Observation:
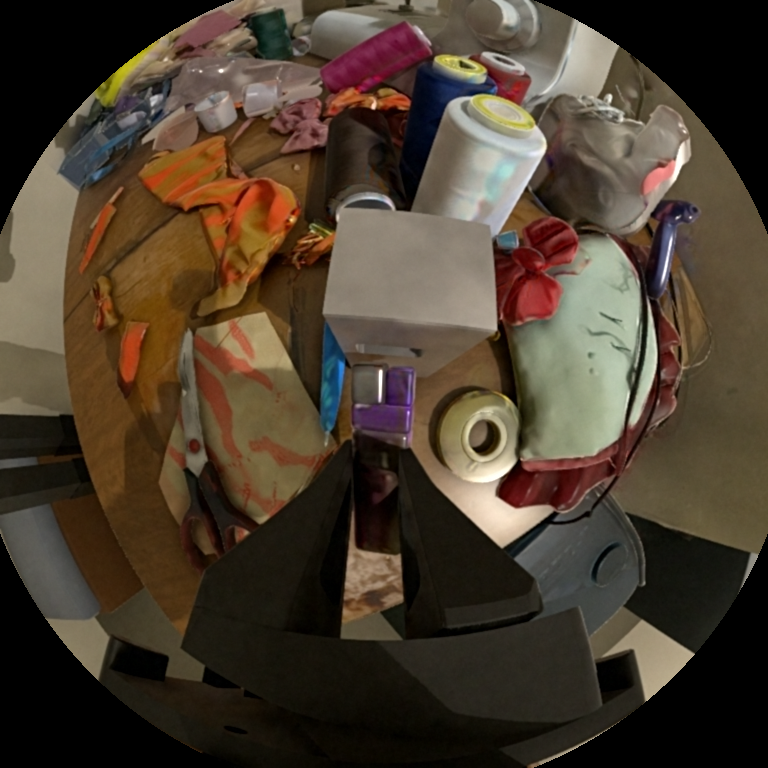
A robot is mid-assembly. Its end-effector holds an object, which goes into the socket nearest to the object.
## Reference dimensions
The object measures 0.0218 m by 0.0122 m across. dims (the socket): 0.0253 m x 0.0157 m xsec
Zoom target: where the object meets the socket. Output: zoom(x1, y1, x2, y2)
zoom(260, 270, 560, 570)
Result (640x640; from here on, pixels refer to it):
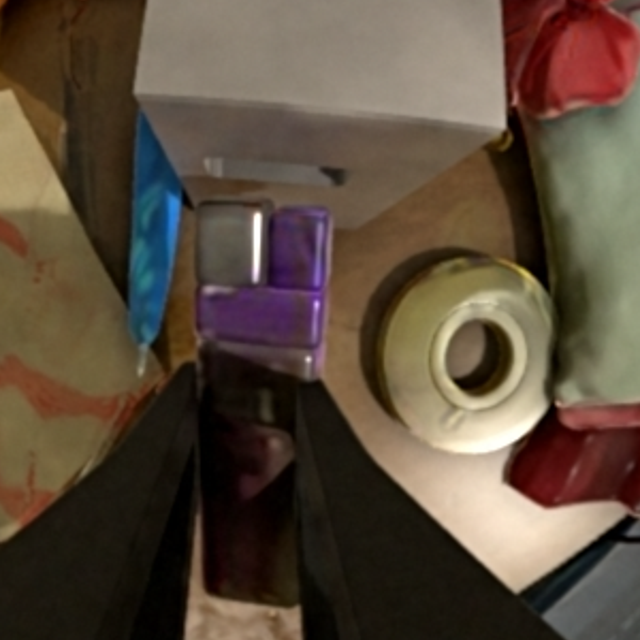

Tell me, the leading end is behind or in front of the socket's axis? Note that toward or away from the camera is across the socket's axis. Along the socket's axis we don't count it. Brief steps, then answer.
Leading end at [263, 199], socket at [277, 173]
Gap along the axis ≈ 5.8 mm
Pushed straight in, it lands at [266, 165]
Its miss has a component of 6.9 px toward the viewer
Scale that way ≈ 1.26 px/mm
Offset = 6.9 / 1.26 = 5.5 mm
=> In front

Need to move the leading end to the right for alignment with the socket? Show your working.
Leading end at [263, 199], socket at [277, 173]
Gap along the axis ≈ 5.8 mm
Pushed straight in, it lands at [266, 165]
Its miss has a component of 12.0 px to the left
Scale that way ≈ 5.83 px/mm
Offset = 12.0 / 5.83 = 2.1 mm
=> Yes

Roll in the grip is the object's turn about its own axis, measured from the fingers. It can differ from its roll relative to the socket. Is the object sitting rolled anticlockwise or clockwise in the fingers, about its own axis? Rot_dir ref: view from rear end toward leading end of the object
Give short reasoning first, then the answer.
Across its leading end, its midline runs from [203, 196] to [326, 202]
Square in the fingers, that would run from [200, 198] to [326, 201]
So it's rolled about 11° anticlockwise
=> Anticlockwise

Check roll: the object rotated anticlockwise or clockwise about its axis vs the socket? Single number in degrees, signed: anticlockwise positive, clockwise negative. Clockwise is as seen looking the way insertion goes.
+12

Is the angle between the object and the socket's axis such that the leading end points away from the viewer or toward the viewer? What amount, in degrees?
Toward, 15 degrees

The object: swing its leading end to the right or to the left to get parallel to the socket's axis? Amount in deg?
Right, 3 degrees
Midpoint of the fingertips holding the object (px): [247, 386]
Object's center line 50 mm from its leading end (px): [256, 466]
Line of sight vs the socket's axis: 78 degrees
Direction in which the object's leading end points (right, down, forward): [0.03, -0.99, -0.17]
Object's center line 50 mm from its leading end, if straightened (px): [241, 496]
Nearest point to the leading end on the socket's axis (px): [275, 205]
